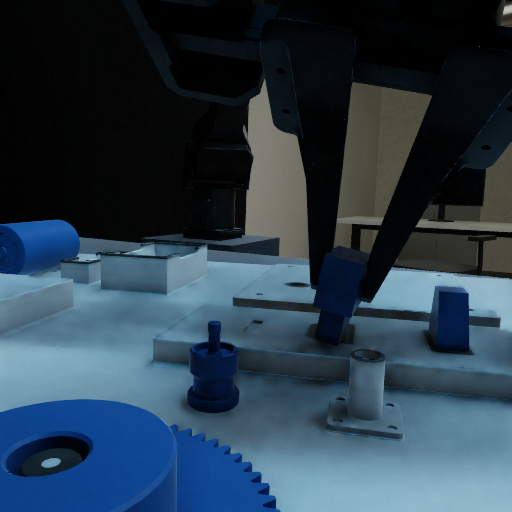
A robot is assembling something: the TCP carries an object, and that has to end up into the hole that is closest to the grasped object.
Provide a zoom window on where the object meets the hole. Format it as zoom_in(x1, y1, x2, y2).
zoom_in(230, 230, 400, 400)
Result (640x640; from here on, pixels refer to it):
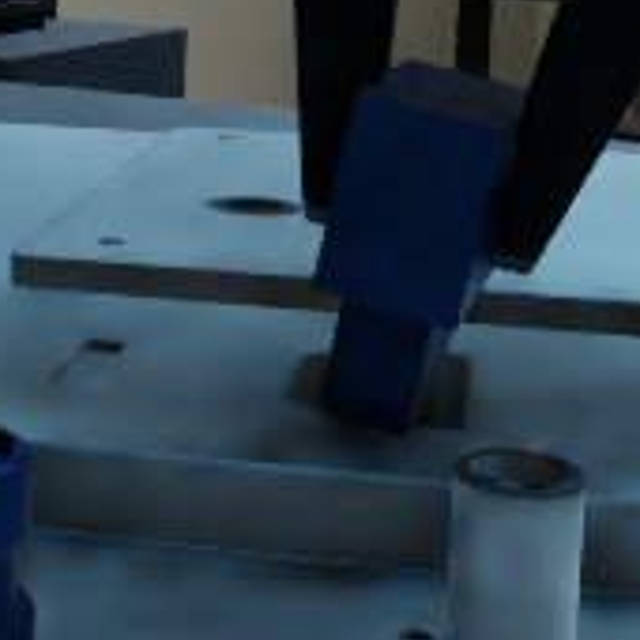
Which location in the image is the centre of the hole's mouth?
(381,383)
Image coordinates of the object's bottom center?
(379,393)
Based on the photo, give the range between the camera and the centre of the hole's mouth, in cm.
16.8 cm
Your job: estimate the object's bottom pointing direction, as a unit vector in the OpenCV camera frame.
[-0.19, 0.96, 0.22]
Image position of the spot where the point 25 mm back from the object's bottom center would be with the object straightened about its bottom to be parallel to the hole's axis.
(393,101)
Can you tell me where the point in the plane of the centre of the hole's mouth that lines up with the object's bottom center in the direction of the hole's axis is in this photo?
(377,416)
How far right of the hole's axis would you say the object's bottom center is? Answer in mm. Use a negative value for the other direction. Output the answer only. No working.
0
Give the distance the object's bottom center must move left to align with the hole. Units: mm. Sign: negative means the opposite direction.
0
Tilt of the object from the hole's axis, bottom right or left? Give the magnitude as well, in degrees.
left, 10.3°
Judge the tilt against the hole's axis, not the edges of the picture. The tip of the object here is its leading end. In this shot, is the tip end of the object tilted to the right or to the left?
It's tilted to the left.
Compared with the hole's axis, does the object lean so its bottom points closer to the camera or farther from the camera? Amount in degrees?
farther, 3.8°
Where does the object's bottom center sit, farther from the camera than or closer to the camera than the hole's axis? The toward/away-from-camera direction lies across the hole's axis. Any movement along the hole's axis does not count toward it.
closer
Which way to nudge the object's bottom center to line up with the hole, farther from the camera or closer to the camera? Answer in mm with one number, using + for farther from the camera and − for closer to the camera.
+10
